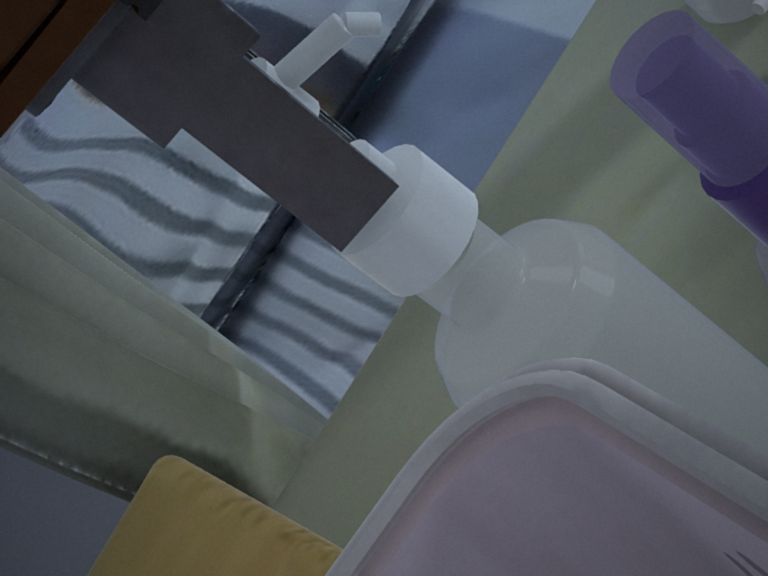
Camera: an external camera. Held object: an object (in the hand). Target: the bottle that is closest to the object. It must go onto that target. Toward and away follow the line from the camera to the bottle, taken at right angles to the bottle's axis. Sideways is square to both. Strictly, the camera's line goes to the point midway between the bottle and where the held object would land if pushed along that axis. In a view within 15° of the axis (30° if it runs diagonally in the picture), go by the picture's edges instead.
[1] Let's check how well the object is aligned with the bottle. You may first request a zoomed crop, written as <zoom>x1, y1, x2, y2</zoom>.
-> <zoom>330, 140, 570, 380</zoom>
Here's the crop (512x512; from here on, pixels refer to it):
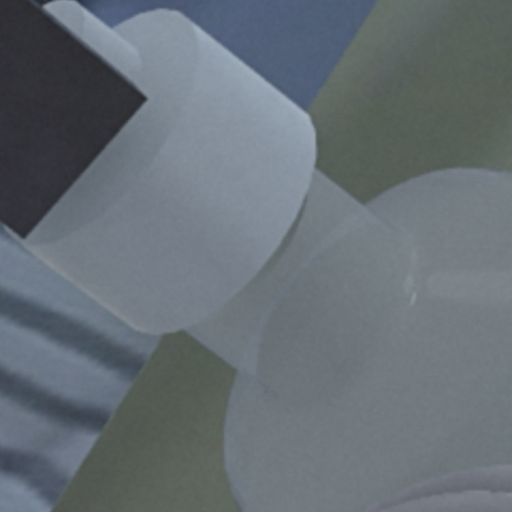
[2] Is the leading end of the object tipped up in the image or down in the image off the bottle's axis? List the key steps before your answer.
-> Leading end at (218, 220)
10 mm back along its center line: (143, 157)
If it were straight, that would be at (141, 160)
The difference has a component of 4.2 px up in the image
At about 11.24 px/mm, that's 4.2 / 11.24 = 0.4 mm
Its rear end leans asin(0.4 / 10) = 2° that way, so its leading end points down in the image
So: down
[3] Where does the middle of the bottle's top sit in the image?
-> (332, 312)
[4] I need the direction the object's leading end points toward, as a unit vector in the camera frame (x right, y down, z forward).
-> [0.68, 0.55, 0.48]
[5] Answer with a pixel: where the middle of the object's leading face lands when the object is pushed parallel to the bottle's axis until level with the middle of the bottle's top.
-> (335, 308)
